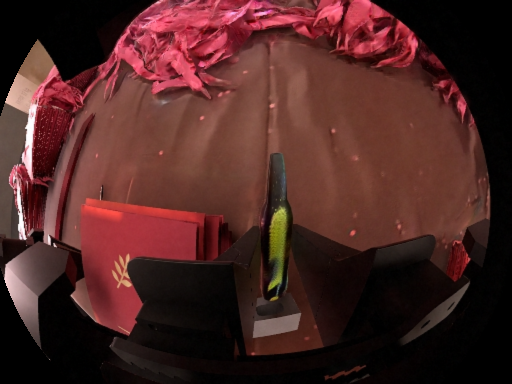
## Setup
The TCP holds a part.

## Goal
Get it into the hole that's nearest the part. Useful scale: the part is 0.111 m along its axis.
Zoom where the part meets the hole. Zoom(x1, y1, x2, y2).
zoom(200, 210, 330, 340)
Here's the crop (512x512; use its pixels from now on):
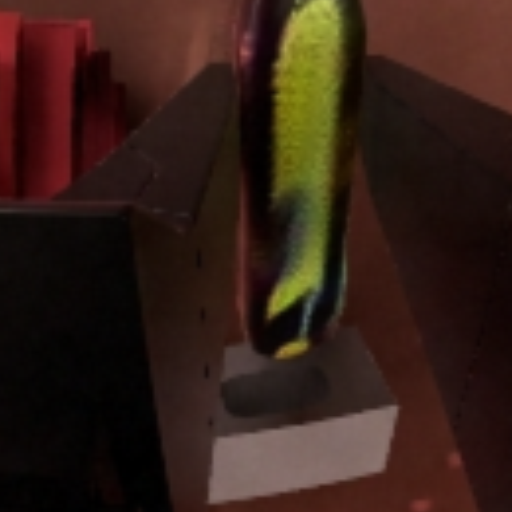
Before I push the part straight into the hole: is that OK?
Not yet. Tilt the part's tail end 11° to the far side, pivoting on its leading end. Move the part 2 mm left and 11 mm to the near side. Then guide it straight in.
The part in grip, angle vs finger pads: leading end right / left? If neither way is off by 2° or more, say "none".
none
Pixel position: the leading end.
(288, 348)
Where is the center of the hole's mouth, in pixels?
(275, 390)
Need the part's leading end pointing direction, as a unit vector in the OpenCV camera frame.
[0.03, 0.92, 0.38]
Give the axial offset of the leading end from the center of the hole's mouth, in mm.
1 mm
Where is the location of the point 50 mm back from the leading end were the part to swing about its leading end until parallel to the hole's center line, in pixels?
(300, 139)
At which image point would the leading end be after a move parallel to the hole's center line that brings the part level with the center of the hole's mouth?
(288, 351)
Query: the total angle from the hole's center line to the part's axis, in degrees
11°
